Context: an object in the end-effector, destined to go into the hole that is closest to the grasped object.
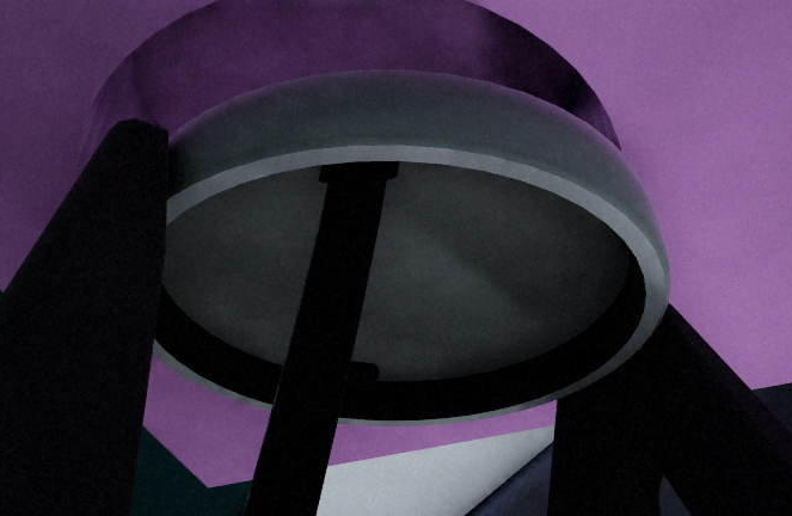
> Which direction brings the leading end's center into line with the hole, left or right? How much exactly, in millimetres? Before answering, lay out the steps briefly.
Leading end at (396, 239), hole at (359, 221)
Gap along the axis ≈ 5.6 mm
Pushed straight in, it lands at (395, 198)
Its miss has a component of 36.5 px right
Scale that way ≈ 10.03 px/mm
Offset = 36.5 / 10.03 = 3.6 mm
So: 3.6 mm left
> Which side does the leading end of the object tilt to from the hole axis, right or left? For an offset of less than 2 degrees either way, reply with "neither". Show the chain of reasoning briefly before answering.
Leading end at (396, 239)
20 mm back along its center line: (392, 440)
If it were straight, that would be at (397, 423)
The difference has a component of 4.3 px left
At about 12.51 px/mm, that's 4.3 / 12.51 = 0.3 mm
Its rear end leans asin(0.3 / 20) = 1° that way, so its leading end points right
So: neither
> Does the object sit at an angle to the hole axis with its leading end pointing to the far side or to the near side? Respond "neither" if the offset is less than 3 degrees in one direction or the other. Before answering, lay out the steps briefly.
If it were straight, the object would be seen about 47° from end-on
It's seen about 55° from end-on
Its rear end leans 55 - 47 = 8° to the far side, so its leading end points to the near side
So: near side
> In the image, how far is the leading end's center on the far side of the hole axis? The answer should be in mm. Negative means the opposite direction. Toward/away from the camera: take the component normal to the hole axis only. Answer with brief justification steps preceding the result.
Leading end at (396, 239), hole at (359, 221)
Gap along the axis ≈ 5.6 mm
Pushed straight in, it lands at (395, 198)
Its miss has a component of 23.9 px to the near side
Scale that way ≈ 7.13 px/mm
Offset = 23.9 / 7.13 = 3.4 mm
So: -3.4
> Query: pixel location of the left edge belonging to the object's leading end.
(147, 231)
